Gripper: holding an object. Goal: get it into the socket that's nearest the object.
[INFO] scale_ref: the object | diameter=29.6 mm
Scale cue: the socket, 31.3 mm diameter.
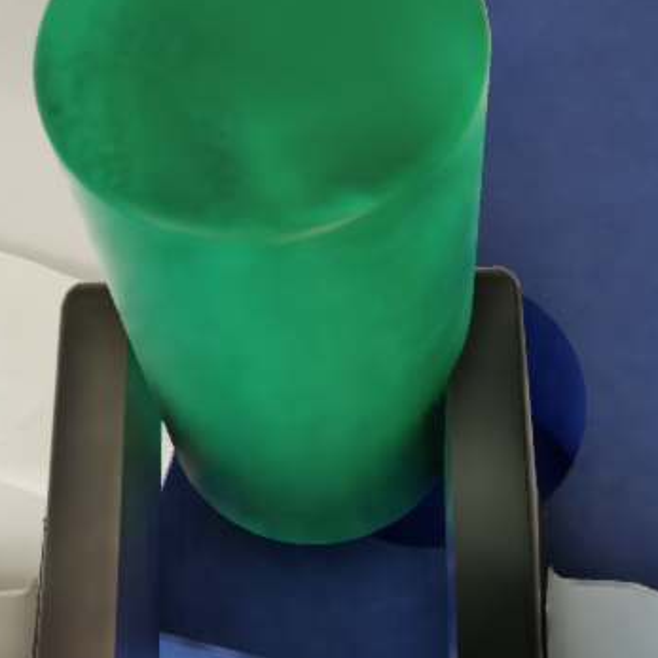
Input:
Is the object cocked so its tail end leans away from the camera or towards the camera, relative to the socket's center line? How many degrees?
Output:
towards, 2°
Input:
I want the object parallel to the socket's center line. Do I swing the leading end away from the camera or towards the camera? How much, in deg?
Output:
towards, 2°
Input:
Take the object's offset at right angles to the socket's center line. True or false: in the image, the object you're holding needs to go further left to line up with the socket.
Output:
False
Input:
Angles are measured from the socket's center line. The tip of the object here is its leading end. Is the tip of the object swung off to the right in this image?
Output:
No.
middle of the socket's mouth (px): (432, 403)
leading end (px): (316, 406)
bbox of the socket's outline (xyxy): [284, 272, 586, 547]
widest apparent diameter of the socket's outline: 303 px
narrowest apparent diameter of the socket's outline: 273 px
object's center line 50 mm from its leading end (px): (268, 121)
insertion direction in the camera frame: [0.18, 0.44, 0.88]
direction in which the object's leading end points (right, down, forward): [0.09, 0.43, 0.90]
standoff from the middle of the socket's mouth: 6.0 mm
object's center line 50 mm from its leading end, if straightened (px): (203, 115)
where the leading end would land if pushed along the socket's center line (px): (325, 430)
